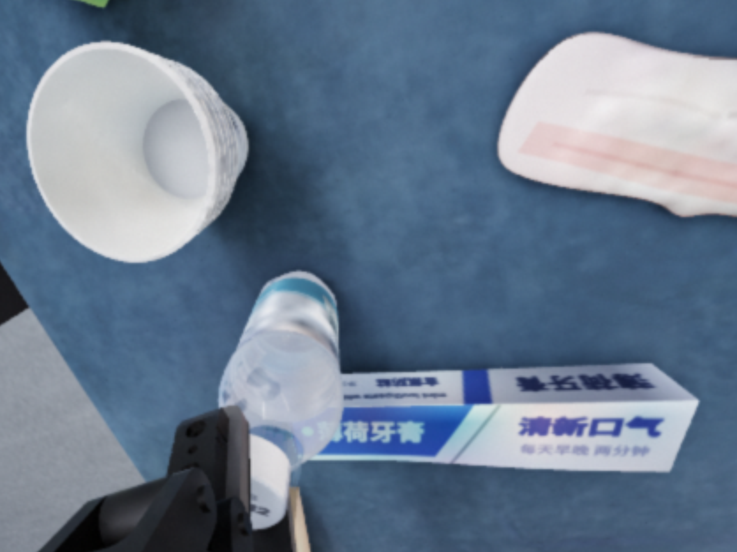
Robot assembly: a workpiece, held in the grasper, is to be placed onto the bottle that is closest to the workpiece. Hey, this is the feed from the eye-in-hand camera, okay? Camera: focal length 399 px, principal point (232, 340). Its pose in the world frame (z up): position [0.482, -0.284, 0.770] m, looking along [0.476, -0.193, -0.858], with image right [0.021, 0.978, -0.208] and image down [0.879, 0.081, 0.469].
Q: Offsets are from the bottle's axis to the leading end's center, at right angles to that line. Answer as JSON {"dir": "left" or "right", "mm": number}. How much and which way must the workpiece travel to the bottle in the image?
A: {"dir": "right", "mm": 7.8}
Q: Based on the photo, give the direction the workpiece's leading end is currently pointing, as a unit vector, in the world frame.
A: [-0.12, 0.01, -0.99]
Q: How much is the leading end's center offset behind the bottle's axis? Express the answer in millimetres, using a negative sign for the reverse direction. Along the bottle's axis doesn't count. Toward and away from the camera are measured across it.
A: -11.7
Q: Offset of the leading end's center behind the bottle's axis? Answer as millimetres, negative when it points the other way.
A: -11.7
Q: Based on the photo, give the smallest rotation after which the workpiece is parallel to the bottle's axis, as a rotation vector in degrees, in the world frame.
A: [-1, -7, 0]
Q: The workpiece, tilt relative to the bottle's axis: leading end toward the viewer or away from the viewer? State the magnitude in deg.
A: 7° toward
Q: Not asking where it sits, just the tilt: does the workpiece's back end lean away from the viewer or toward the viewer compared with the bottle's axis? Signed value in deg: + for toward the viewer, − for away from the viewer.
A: -7
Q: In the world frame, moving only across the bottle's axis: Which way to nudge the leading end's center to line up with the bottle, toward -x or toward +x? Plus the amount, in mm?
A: 12.7 mm +x
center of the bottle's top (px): (266, 474)
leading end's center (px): (246, 461)
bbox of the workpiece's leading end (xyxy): [203, 430, 291, 489]
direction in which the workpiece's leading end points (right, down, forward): [0.21, -0.57, 0.79]
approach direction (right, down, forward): [0.21, -0.47, 0.86]
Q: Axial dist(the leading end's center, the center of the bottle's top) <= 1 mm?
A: no
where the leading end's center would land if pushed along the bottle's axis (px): (250, 446)
